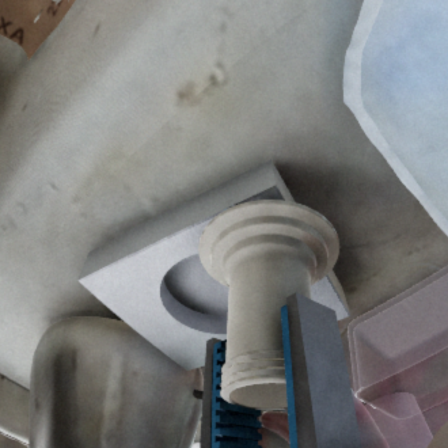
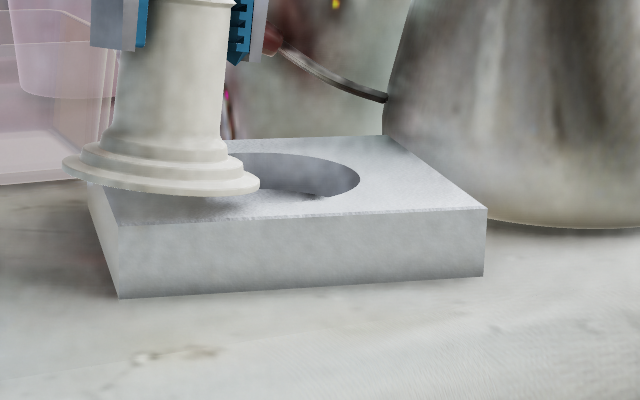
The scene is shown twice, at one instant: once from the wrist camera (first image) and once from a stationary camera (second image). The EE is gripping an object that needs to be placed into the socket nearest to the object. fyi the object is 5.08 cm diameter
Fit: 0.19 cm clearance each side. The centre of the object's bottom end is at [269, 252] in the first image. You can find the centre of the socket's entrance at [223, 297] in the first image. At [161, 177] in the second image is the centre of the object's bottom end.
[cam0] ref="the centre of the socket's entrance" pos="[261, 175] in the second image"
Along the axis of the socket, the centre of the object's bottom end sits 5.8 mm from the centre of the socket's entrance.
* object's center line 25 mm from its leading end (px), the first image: [270, 311]
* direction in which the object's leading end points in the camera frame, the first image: [-0.01, -0.69, 0.73]
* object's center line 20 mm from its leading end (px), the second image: [169, 100]
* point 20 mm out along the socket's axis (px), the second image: [263, 105]
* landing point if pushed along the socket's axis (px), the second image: [161, 198]
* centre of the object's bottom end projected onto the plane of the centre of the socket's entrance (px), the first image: [267, 241]
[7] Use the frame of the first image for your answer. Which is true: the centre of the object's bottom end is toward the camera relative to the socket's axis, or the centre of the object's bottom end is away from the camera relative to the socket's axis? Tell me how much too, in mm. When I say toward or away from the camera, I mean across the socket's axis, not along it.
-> toward, 30.6 mm
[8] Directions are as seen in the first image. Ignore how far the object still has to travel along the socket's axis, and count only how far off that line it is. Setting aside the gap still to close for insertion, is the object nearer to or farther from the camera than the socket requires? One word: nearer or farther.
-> nearer
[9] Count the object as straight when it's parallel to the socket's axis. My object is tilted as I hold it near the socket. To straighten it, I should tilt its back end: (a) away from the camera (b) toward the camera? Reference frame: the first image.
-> b
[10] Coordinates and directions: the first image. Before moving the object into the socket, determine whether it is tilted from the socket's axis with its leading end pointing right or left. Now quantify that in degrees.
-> right, 4°
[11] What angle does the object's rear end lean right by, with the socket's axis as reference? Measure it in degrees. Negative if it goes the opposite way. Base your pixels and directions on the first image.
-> -4
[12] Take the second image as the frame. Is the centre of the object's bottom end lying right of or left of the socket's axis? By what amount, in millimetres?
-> left, 26.8 mm
